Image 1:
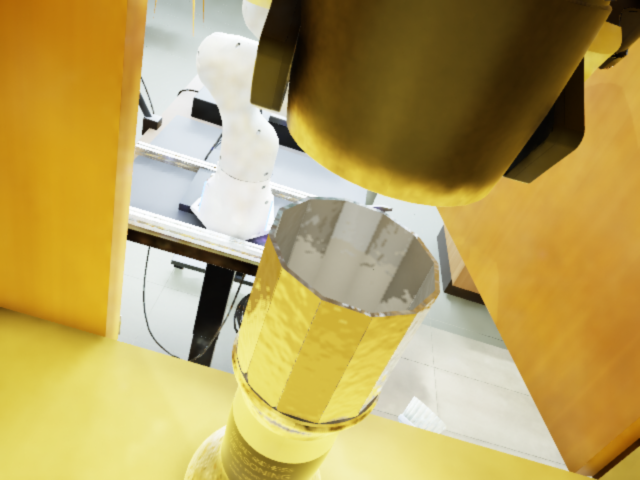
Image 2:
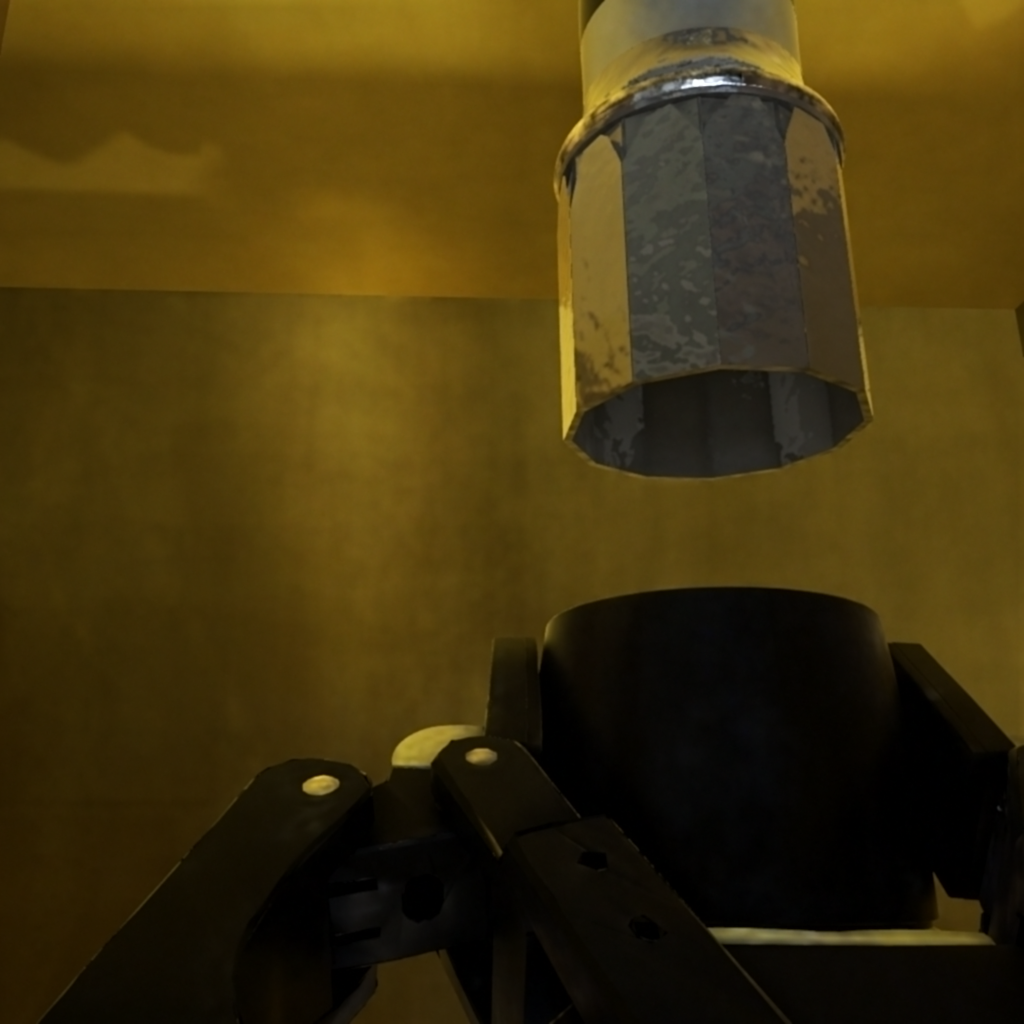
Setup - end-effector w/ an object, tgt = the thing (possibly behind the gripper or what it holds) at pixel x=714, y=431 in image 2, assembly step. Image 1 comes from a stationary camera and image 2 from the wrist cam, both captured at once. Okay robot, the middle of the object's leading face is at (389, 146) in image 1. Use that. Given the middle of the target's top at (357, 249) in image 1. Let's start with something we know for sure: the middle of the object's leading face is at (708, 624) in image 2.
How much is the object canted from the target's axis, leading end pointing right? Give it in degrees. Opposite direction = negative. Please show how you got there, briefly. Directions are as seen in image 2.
Leading end at (708, 624)
30 mm back along its center line: (718, 824)
If it were straight, that would be at (722, 824)
The difference has a component of 4.1 px left
At about 6.89 px/mm, that's 4.1 / 6.89 = 0.6 mm
Its tail end leans asin(0.6 / 30) = 1° that way, so its leading end points right
Final answer: 1

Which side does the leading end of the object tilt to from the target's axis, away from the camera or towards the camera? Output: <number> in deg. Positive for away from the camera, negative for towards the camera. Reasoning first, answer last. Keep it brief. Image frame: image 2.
If it were straight, the object would be seen about 79° from end-on
It's seen about 78° from end-on
Its tail end leans 79 - 78 = 1° towards the camera, so its leading end points away from the camera
Final answer: 1

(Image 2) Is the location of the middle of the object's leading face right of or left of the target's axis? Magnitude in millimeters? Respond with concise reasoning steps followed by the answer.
Leading end at (708, 624), target at (714, 431)
Gap along the axis ≈ 32.3 mm
Pushed straight on, it lands at (695, 433)
Its miss has a component of 19.7 px left
Scale that way ≈ 6.13 px/mm
Offset = 19.7 / 6.13 = 3.2 mm
Final answer: Left, 3.2 mm
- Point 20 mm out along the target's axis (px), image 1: (383, 190)
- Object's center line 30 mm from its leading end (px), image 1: (439, 18)
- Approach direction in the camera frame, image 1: [-0.29, 0.76, 0.58]
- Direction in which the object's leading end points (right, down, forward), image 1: [-0.27, 0.77, 0.58]
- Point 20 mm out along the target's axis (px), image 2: (723, 547)
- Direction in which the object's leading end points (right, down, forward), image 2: [0.01, -0.95, 0.32]
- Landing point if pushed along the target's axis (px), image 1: (346, 248)
